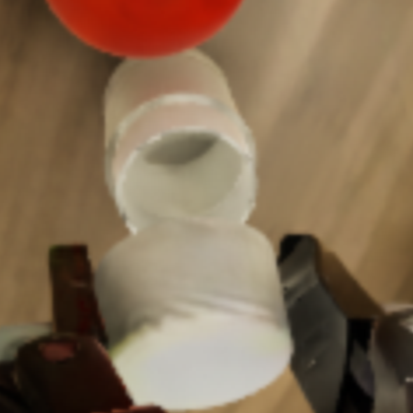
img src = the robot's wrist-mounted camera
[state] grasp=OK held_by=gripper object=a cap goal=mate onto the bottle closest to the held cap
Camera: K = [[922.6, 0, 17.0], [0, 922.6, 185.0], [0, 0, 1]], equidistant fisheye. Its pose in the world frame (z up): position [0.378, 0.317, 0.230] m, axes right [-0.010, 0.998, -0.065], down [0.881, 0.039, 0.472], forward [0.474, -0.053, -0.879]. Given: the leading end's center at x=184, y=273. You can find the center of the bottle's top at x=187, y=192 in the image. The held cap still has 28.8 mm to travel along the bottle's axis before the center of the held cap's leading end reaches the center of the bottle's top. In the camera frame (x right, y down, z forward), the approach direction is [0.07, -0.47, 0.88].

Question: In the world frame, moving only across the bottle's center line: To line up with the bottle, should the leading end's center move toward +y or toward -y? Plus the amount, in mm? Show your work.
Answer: Move to the right ≈ 3.2 mm, along [-0.25, 0.97, 0.00]
Move further from the camera ≈ -0.1 mm, along [0.97, 0.25, 0.00]
y: 3.2 × 0.97 + -0.1 × 0.25 = 3.1 mm
Answer: +y, 3.1 mm

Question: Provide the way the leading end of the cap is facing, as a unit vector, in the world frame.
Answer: [-0.37, -0.10, -0.92]

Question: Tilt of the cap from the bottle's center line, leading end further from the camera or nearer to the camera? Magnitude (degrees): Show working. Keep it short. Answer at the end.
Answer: If it were straight, the cap would be seen about 34° from end-on
It's seen about 56° from end-on
Its tail end leans 56 - 34 = 22° further from the camera, so its leading end points nearer to the camera
Answer: Nearer, 22°

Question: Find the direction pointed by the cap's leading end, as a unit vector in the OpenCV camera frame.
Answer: [-0.03, -0.76, 0.64]

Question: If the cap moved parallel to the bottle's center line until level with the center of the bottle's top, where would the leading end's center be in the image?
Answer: x=172, y=195

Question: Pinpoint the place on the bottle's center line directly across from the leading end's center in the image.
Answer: x=202, y=269

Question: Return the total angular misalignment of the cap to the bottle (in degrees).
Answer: 22°
